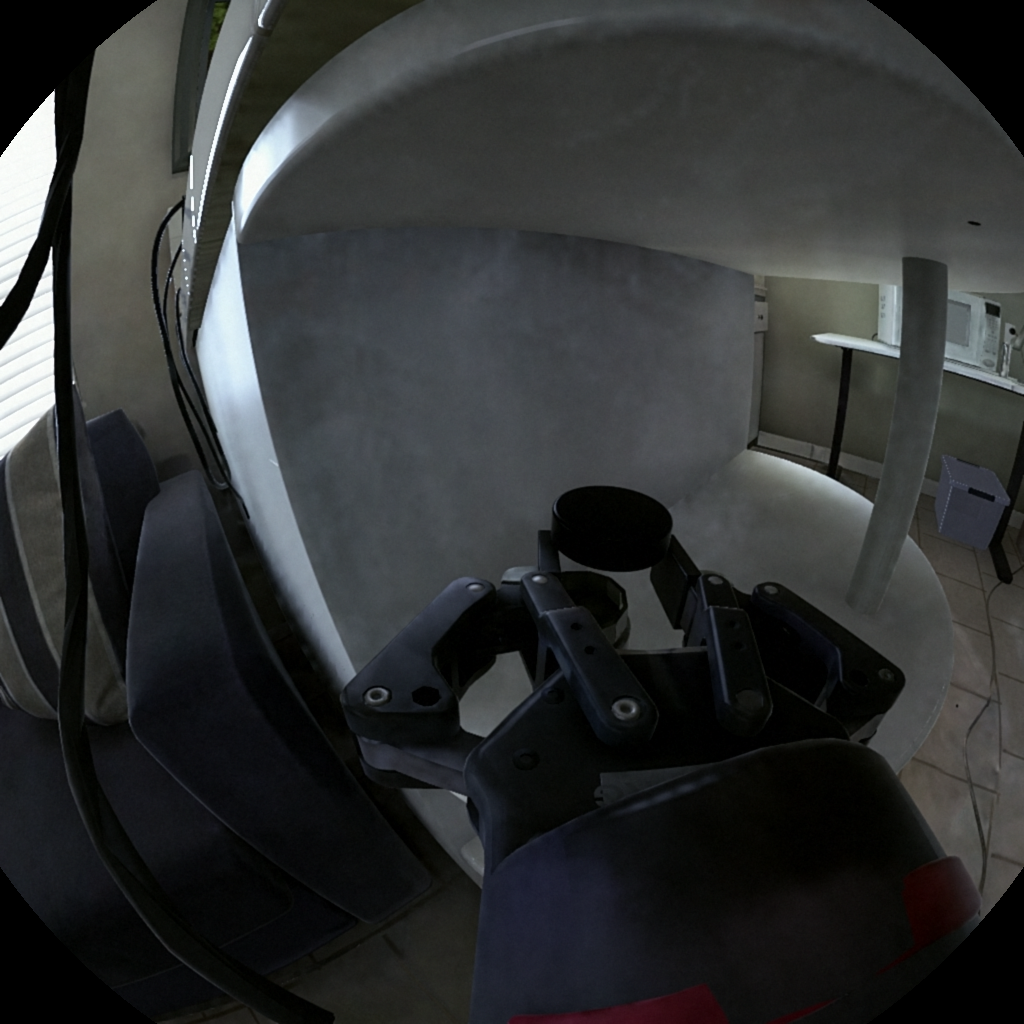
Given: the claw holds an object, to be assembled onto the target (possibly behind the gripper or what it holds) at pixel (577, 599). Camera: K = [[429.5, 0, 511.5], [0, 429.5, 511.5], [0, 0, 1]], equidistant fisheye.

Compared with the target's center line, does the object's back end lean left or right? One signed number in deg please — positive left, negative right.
-6.4
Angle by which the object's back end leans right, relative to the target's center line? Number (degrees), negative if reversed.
6.4
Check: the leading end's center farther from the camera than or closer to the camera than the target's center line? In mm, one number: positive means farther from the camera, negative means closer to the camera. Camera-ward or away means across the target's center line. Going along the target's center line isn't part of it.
12.8
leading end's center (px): (609,537)
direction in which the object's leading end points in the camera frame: [-0.02, 0.88, 0.47]
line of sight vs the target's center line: 51.0 deg
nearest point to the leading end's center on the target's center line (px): (576,556)
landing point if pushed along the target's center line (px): (608,580)
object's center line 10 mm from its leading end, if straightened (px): (610,514)
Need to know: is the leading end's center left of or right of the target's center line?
right
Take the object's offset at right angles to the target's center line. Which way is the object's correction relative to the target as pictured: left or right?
Left
